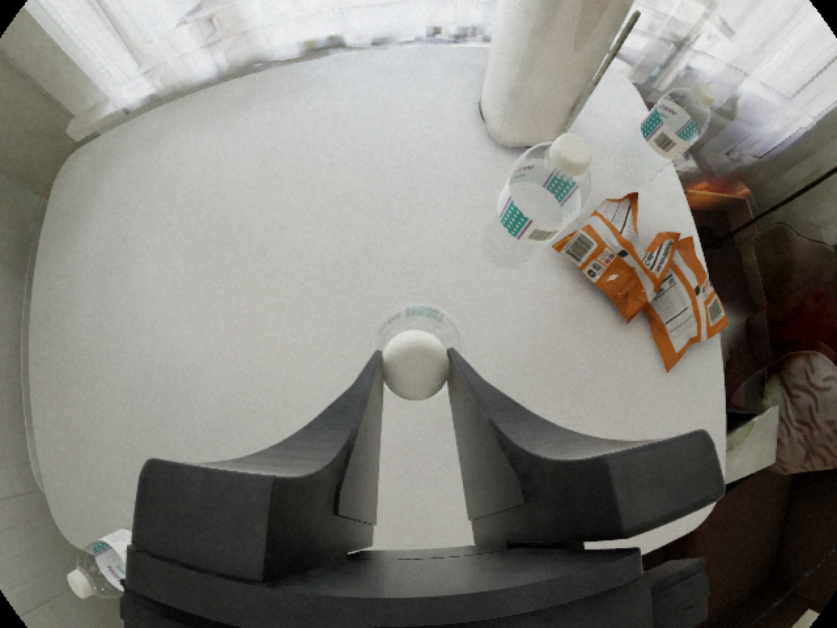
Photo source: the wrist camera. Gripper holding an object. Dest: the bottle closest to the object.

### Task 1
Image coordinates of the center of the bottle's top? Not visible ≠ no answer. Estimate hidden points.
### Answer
(418, 345)
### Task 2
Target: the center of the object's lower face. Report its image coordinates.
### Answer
(414, 362)
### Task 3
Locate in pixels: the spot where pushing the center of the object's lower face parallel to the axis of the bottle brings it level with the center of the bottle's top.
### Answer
(414, 363)
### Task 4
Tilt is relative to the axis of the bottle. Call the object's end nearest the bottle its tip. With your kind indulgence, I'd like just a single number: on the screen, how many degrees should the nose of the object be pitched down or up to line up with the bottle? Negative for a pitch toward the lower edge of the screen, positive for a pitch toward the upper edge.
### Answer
-16.1°
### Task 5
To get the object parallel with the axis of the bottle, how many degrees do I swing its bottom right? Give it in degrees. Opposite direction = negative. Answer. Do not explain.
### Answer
2.1
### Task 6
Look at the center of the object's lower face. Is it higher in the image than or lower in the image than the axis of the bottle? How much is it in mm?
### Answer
Lower, 9 mm
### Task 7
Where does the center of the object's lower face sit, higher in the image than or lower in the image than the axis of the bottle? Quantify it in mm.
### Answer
Lower, 9 mm
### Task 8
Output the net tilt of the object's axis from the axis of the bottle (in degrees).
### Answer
16.3°
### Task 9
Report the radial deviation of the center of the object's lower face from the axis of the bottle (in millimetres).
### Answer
9 mm
